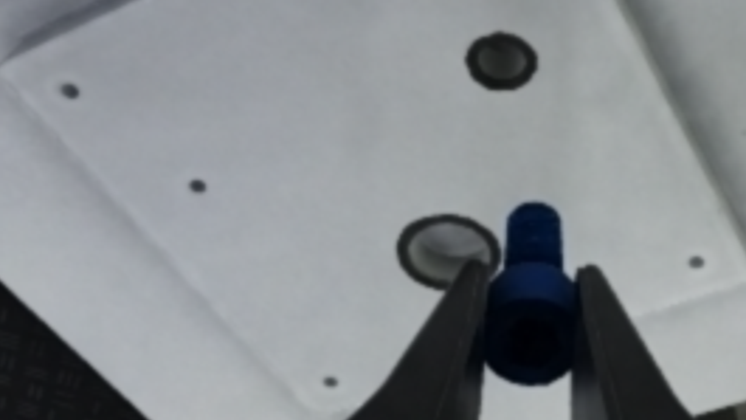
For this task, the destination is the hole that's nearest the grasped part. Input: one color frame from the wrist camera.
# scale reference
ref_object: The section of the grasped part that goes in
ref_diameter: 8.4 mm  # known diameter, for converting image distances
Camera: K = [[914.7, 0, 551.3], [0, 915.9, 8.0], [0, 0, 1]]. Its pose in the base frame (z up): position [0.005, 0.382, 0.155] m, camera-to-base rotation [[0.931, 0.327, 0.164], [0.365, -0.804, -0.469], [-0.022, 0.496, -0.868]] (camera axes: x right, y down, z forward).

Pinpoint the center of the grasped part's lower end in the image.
(534, 224)
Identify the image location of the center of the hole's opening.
(501, 62)
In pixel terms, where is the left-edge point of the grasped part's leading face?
(506, 221)
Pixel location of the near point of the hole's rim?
(503, 41)
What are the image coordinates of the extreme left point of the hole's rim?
(477, 60)
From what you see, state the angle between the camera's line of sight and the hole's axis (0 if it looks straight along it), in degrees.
33
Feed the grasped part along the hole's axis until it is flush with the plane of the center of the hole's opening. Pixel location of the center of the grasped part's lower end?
(541, 89)
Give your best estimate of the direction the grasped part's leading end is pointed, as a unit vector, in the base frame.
[0.06, -0.21, -0.98]
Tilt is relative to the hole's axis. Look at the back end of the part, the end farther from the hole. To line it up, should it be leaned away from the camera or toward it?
Away
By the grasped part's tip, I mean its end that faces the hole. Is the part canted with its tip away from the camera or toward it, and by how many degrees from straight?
Tip away from the camera, 13°
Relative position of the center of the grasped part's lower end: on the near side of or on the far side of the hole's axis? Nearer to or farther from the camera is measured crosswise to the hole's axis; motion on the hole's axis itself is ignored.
far side
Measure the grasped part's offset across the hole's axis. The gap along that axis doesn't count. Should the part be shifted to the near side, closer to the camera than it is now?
Yes
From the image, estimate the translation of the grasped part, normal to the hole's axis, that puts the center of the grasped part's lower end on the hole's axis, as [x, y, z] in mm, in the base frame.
[-8.9, 2.7, 0.0]
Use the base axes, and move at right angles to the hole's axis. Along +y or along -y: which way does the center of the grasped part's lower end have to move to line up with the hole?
+y
